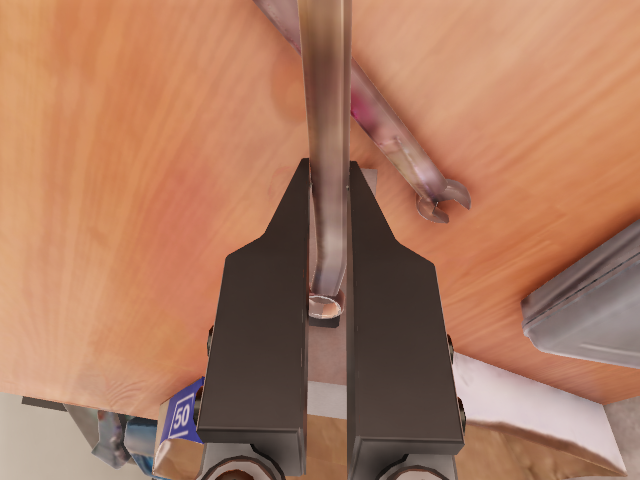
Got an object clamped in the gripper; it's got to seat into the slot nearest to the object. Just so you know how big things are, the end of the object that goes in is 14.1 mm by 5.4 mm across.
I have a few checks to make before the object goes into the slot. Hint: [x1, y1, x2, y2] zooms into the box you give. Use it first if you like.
[240, 200, 430, 390]
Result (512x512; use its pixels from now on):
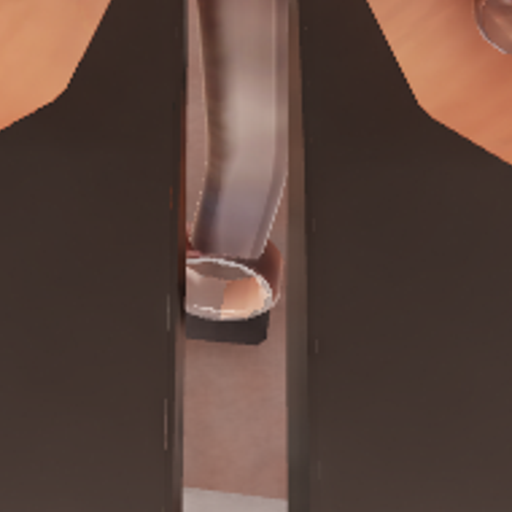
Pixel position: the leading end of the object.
[220, 304]
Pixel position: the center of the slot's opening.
[204, 313]
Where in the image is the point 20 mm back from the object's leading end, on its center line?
[214, 208]
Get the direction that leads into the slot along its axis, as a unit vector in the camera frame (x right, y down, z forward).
[0.03, 0.62, 0.78]
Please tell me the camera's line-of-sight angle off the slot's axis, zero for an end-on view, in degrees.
29
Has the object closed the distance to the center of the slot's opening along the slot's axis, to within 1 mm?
no
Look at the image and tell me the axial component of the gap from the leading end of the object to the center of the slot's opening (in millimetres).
10.9
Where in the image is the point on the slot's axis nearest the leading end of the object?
[200, 268]
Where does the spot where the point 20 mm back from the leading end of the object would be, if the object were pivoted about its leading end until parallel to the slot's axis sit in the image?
[214, 208]
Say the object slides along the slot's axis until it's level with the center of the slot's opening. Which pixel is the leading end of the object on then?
[222, 347]
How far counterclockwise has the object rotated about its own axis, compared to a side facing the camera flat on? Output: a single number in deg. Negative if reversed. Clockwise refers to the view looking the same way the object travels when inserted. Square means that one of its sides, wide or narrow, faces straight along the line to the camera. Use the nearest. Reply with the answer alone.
-11
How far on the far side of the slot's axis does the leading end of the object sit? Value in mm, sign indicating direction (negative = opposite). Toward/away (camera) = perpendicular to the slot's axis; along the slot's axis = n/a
-4.9
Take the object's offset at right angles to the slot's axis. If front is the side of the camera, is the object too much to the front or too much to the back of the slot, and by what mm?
Too much to the front, 4.9 mm.
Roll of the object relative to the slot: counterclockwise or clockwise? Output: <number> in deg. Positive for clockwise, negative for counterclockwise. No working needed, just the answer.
0
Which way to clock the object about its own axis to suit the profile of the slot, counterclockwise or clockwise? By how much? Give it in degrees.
0°
